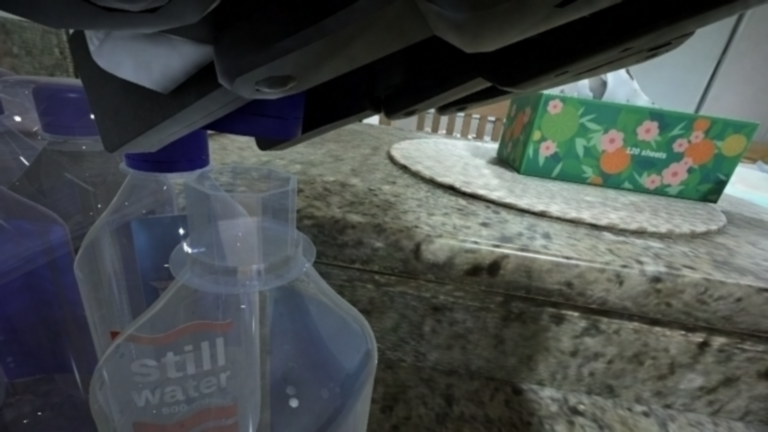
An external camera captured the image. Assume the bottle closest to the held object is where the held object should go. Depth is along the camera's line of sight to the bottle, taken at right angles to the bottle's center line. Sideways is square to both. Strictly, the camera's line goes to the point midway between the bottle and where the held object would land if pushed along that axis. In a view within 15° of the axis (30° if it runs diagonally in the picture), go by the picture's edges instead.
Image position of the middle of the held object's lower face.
(233, 124)
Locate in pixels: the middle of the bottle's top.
(245, 178)
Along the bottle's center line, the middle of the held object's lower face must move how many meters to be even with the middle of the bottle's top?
0.0108 m
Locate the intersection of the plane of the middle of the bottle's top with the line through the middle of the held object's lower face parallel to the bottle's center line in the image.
(235, 171)
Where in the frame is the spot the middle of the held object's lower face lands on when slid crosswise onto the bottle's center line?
(244, 129)
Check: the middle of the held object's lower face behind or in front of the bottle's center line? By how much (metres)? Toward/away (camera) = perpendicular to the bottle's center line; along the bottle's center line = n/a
0.0049 m behind
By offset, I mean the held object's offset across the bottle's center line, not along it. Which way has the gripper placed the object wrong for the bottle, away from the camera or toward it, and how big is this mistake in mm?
Away from the camera, 4.9 mm.
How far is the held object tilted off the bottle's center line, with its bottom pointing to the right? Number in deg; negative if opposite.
-5
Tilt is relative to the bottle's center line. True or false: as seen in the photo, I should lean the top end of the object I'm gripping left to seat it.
True
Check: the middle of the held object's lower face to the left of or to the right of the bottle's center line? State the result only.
left
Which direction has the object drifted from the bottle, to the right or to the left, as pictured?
It has drifted to the left.
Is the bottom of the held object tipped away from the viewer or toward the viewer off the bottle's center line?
toward
